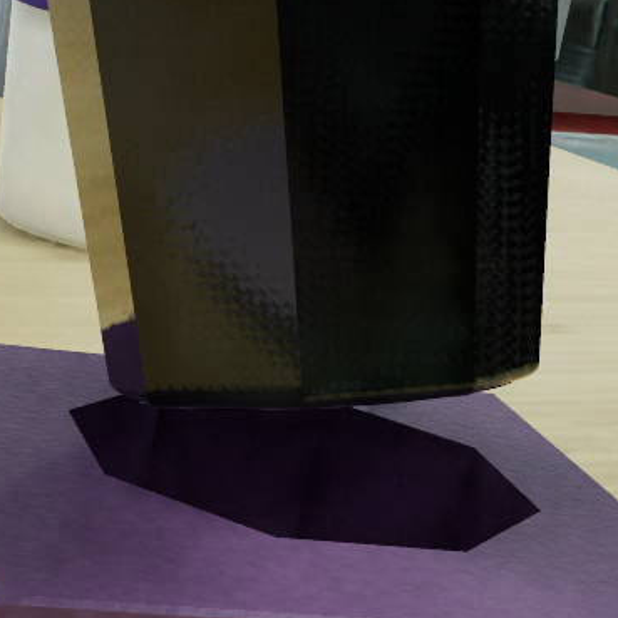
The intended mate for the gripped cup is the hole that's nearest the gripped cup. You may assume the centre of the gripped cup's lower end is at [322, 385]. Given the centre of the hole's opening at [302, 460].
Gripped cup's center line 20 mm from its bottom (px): [314, 225]
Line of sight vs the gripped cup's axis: 83.9 deg
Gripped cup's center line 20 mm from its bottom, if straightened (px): [353, 231]
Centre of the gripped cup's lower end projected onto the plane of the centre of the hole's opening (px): [306, 460]
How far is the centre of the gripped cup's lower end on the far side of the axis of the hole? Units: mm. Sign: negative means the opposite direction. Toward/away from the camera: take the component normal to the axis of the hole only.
0
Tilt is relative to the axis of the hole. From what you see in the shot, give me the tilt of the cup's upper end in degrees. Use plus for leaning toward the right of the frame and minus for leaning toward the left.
-14.1°
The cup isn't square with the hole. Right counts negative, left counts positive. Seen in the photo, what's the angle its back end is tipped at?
14.1°
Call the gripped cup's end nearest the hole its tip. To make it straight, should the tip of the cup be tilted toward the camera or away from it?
The tip should be tilted 9.1° away from the camera.
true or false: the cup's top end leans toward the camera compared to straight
false
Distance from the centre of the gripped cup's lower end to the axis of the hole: 1 mm
